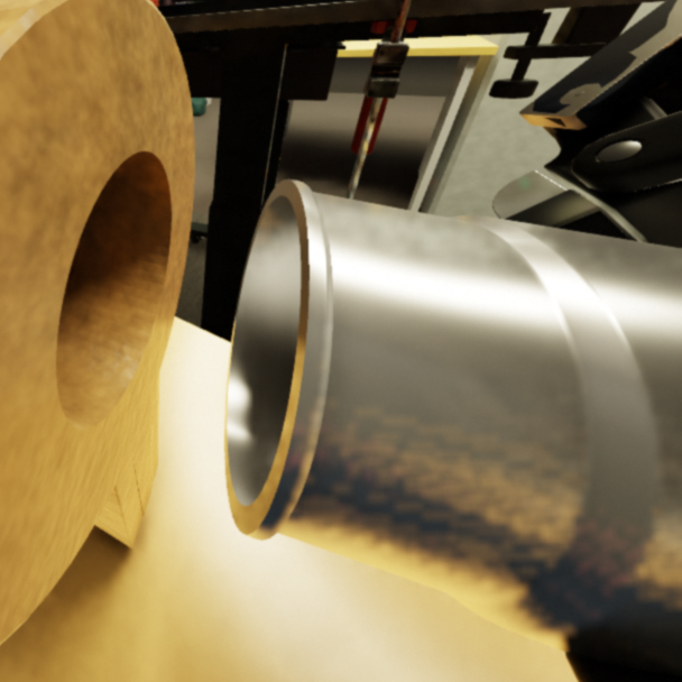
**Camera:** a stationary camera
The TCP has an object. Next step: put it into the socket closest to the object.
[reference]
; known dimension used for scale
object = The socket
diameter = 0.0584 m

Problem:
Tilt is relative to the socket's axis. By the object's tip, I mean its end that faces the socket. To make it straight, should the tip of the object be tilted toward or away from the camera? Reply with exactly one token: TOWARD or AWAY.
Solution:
AWAY

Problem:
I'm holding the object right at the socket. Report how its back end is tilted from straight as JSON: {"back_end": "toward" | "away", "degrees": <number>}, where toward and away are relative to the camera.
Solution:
{"back_end": "away", "degrees": 10}

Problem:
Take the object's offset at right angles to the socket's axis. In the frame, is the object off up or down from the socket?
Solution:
down
